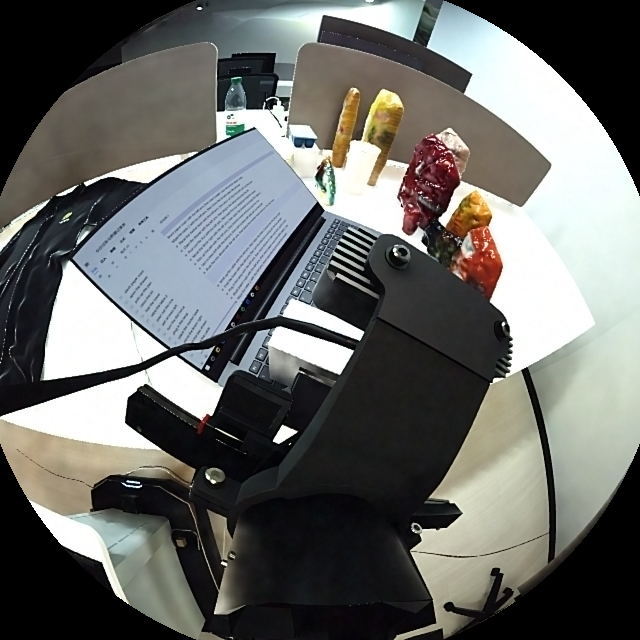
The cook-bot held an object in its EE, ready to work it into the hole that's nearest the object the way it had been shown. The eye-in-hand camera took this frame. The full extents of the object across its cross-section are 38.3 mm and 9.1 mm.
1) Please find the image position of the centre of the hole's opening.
(322, 377)

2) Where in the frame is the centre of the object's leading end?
(319, 383)

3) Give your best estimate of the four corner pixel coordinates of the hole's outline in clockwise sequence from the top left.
(299, 366), (346, 385), (343, 388), (298, 370)

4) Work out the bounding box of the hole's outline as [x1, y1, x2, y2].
[298, 366, 346, 388]

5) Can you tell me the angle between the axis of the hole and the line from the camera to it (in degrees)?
72 degrees

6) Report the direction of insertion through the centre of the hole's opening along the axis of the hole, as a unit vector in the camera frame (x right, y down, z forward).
[0.34, -0.79, 0.51]

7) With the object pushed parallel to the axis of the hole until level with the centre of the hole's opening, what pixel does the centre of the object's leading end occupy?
(322, 376)

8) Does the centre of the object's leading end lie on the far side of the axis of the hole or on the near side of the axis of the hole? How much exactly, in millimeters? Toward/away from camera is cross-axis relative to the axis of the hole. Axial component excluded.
Can't tell exactly from this view: somewhere between 9.0 mm to the near side and 2.0 mm to the far side. A closer look or another angle would help.

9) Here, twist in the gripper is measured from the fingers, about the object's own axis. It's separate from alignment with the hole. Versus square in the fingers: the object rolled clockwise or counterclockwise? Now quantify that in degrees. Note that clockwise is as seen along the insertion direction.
clockwise, 1 degree

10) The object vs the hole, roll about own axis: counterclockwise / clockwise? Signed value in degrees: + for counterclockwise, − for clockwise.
-9

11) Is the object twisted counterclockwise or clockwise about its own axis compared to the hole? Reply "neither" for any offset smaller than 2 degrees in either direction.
clockwise

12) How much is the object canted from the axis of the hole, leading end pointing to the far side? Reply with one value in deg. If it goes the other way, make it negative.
7

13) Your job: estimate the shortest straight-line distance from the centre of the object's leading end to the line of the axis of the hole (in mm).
4.5 mm
